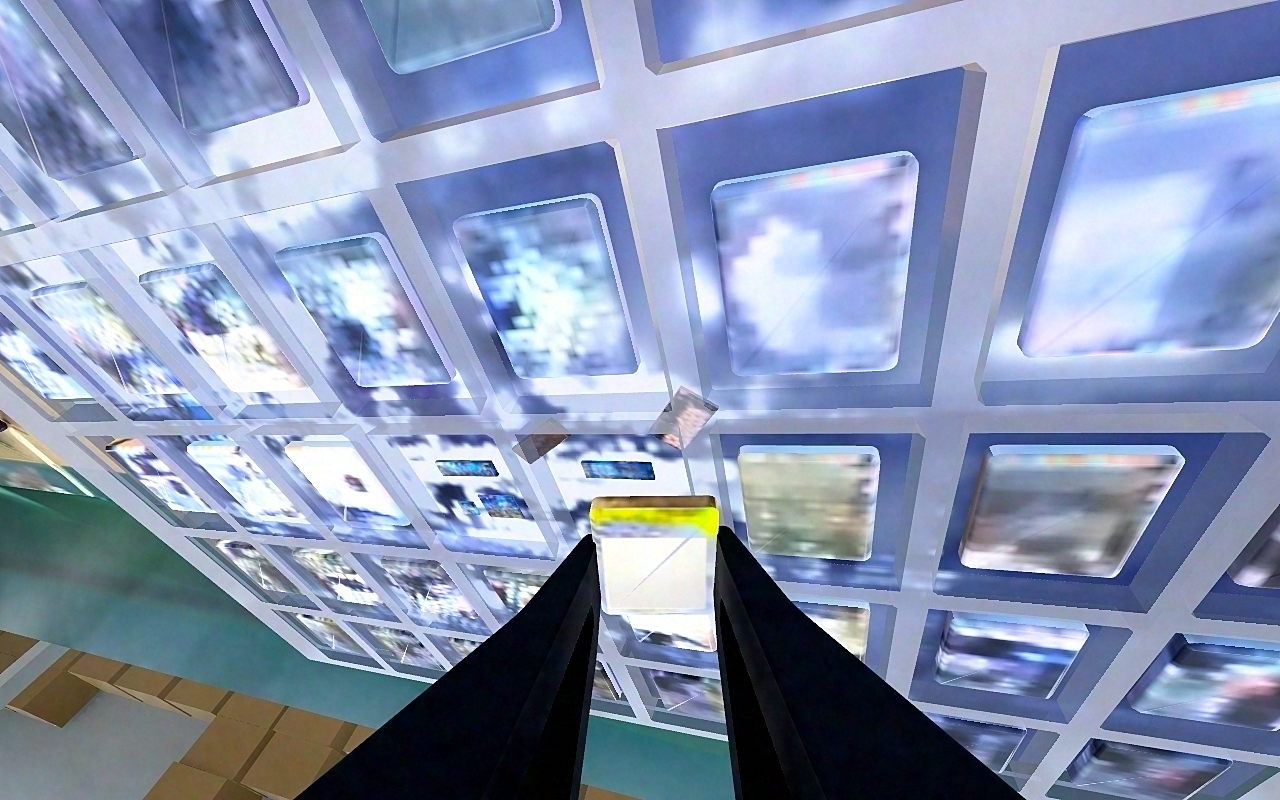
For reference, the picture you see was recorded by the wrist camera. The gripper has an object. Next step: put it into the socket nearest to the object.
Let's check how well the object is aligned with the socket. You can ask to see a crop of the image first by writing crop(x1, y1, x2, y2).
crop(470, 350, 880, 760)
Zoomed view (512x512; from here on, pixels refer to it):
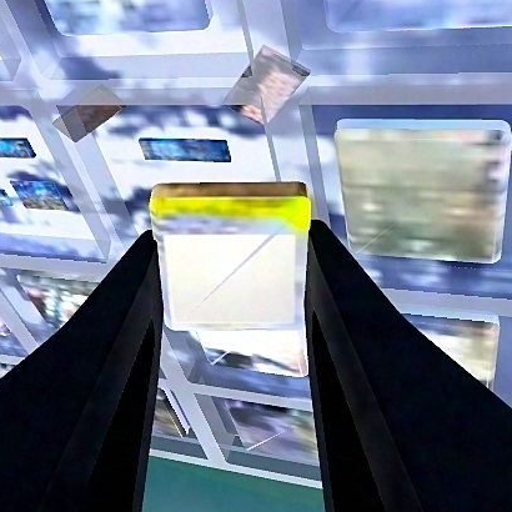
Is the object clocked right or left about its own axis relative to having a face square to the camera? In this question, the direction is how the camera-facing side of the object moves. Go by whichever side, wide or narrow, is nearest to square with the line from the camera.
left
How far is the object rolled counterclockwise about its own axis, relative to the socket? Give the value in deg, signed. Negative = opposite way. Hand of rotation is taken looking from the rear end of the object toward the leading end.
-8
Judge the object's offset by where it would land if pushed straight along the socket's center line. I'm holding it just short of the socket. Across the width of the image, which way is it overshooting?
To the right.
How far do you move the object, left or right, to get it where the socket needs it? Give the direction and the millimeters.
11 mm left
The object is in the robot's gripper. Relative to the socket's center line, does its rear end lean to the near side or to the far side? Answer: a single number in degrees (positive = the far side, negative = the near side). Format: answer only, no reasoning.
-12
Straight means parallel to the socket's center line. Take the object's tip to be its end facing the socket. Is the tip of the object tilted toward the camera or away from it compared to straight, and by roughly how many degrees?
Away from the camera, 12°
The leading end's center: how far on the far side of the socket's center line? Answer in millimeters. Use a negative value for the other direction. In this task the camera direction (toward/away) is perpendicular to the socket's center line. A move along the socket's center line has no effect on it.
+2
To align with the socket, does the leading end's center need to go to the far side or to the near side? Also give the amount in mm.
near side, 2 mm
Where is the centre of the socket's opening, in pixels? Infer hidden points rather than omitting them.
(185, 198)
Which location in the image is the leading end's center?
(232, 249)
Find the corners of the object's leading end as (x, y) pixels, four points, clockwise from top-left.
(151, 179), (308, 178), (304, 309), (168, 309)
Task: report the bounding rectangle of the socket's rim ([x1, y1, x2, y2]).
[55, 104, 298, 280]
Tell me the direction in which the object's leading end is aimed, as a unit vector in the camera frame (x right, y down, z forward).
[0.04, -0.49, 0.87]
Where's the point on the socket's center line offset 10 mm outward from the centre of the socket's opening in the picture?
(169, 243)
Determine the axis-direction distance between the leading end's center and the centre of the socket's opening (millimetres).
6 mm
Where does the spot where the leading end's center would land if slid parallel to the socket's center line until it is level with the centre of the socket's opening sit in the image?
(239, 223)
